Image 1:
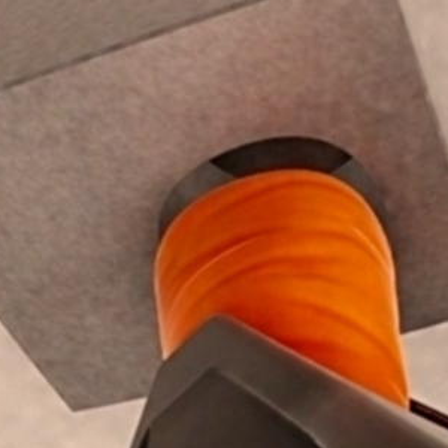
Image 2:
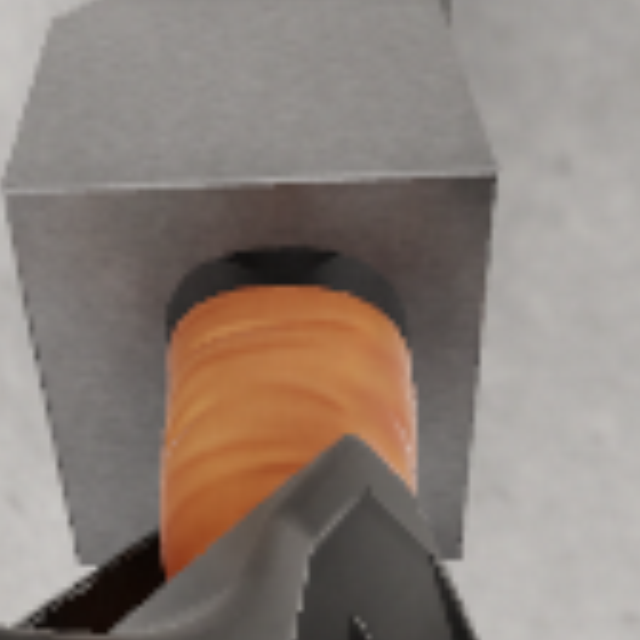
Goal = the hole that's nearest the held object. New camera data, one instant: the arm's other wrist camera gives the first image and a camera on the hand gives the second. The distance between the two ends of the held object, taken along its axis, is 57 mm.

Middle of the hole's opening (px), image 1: (274, 234)
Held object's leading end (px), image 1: (273, 263)
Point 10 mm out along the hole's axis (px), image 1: (273, 283)
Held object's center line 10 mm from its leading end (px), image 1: (276, 312)
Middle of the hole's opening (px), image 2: (282, 340)
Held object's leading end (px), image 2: (285, 372)
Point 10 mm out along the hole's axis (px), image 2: (285, 396)
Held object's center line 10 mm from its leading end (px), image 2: (286, 428)
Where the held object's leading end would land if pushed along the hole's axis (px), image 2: (284, 341)
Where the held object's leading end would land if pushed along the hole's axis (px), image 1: (274, 235)
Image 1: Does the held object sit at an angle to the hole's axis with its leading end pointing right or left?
Left
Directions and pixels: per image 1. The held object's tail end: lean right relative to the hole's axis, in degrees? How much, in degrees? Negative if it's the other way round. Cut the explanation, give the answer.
+3
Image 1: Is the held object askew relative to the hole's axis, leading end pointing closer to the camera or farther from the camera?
Farther
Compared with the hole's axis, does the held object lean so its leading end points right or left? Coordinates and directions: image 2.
Right
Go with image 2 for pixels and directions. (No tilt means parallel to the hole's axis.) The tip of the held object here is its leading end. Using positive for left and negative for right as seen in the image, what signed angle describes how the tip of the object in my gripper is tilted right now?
-2°
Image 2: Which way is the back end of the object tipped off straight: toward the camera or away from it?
The back end is tipped toward the camera.
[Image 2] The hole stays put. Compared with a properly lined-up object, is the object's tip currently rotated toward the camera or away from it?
The tip is rotated 4° away from the camera.
